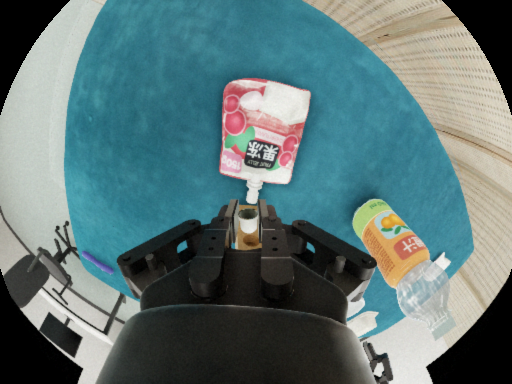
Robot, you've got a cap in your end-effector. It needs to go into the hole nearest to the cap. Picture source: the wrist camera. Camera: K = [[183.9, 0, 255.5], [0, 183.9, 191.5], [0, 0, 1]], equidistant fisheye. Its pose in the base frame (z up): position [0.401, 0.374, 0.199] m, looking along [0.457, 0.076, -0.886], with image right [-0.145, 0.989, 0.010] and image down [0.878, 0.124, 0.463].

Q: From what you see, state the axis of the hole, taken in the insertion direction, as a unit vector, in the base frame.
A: [1.00, 0.00, 0.00]
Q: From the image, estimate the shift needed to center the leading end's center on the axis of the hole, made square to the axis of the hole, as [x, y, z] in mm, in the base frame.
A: [0.0, 4.5, -4.3]
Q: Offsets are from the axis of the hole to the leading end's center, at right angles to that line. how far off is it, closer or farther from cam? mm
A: closer, 4.7 mm
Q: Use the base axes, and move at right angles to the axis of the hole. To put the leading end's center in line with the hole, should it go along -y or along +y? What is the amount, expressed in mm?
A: +y, 4.5 mm
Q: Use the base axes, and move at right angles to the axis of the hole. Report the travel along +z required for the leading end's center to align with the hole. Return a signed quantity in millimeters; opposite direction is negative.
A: -4.3
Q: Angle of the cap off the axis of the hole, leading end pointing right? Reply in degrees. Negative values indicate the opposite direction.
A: 9
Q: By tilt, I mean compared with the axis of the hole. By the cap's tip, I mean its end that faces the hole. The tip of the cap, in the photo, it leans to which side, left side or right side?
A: right
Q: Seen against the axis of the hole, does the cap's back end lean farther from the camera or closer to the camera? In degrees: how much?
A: Closer, 3°
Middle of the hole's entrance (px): [251, 240]
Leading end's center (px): [248, 228]
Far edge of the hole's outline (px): [252, 234]
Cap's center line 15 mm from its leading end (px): [248, 215]
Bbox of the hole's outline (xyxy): [242, 234, 259, 246]
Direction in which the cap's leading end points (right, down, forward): [0.02, 0.87, 0.49]
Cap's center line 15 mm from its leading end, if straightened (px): [251, 215]
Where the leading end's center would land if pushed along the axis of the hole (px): [246, 242]
